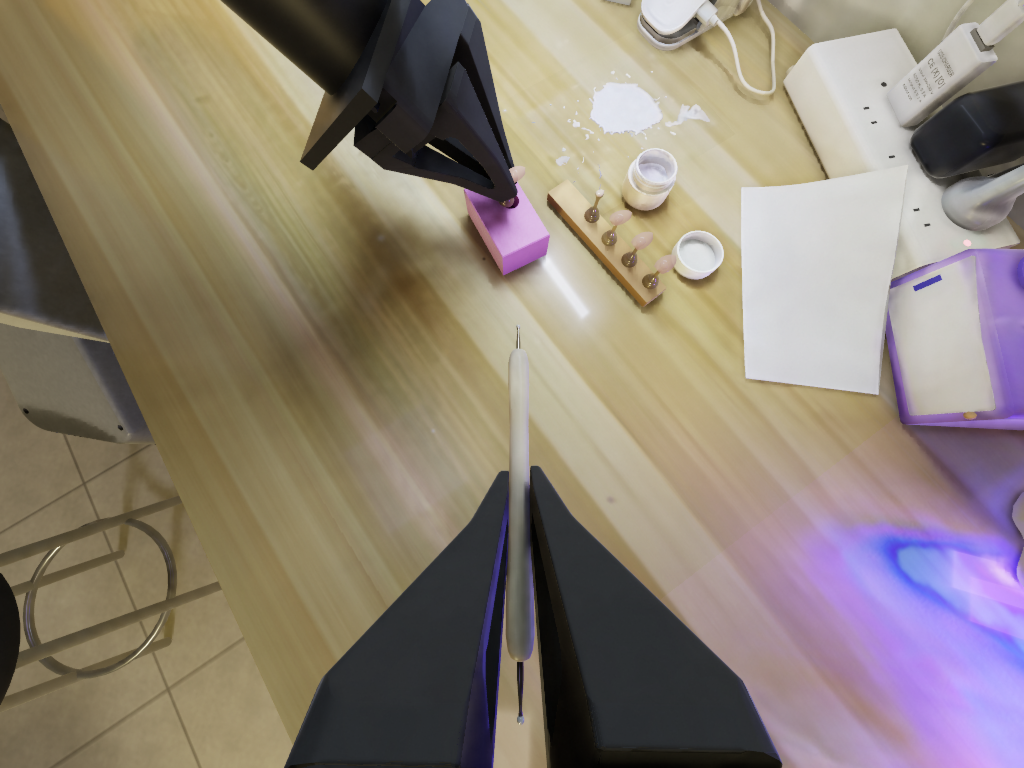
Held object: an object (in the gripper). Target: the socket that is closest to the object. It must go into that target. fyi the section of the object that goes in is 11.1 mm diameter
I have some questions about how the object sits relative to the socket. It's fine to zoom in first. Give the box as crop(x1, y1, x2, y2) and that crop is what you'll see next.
crop(460, 140, 560, 240)
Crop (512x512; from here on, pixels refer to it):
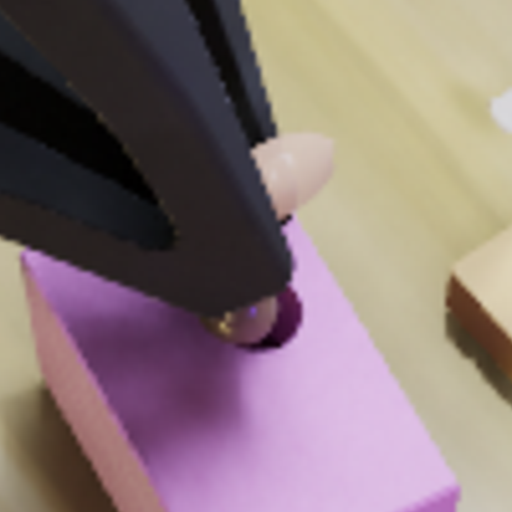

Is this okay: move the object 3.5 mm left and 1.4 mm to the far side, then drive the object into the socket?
Not yet. That move goes the wrong way. Tilt the object's top 13.4 degrees left and 4.1 degrees to the far side, pivoting on its bottom. Move the object 3.5 mm right and 1.4 mm to the far side. Then push it straight in.
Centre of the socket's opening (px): (259, 313)
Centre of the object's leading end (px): (233, 307)
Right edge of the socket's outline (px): (303, 313)
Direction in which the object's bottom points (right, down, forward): [-0.24, 0.11, 0.96]
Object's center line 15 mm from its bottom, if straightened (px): (231, 218)
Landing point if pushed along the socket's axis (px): (233, 322)
